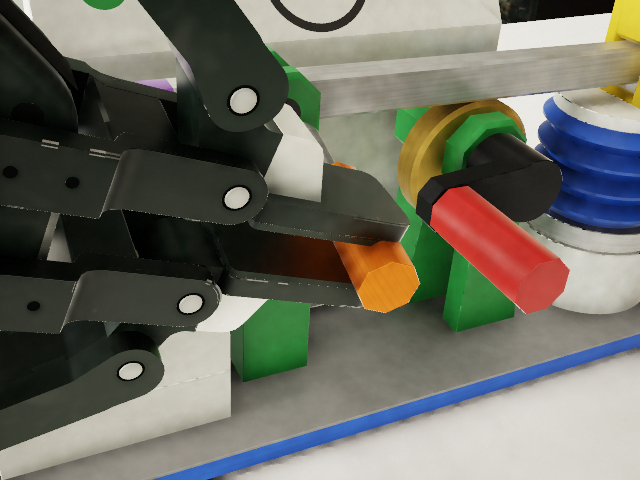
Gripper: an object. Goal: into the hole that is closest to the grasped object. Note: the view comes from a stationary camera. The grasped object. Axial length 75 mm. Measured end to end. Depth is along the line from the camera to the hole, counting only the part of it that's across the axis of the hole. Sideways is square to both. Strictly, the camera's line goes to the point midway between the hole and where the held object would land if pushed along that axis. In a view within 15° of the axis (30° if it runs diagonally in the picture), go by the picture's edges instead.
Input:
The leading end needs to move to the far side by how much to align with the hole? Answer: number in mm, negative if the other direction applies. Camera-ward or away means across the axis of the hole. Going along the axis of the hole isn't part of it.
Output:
-6.4

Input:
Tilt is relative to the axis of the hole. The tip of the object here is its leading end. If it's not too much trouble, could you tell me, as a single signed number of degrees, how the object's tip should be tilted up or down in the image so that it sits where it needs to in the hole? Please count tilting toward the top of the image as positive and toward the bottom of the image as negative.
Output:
-8.9°

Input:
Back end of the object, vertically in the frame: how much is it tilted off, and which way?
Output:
8.9°, down

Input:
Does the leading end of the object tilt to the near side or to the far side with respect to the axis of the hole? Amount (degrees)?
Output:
3.7° to the far side

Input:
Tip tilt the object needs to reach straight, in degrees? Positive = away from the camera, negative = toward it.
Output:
-3.7°

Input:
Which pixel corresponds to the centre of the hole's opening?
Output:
[283, 115]

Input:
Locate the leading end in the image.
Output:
[303, 126]

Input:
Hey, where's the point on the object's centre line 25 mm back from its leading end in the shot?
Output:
[326, 169]

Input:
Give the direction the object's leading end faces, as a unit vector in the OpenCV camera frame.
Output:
[-0.26, -0.57, 0.78]

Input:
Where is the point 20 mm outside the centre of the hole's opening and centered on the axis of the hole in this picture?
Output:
[312, 144]

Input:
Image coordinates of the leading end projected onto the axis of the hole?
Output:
[285, 117]

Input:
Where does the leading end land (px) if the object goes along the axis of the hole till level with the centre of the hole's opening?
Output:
[301, 124]

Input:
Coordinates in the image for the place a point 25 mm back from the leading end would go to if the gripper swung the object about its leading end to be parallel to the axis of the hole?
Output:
[340, 163]

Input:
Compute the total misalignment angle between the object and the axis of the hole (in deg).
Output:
9.6
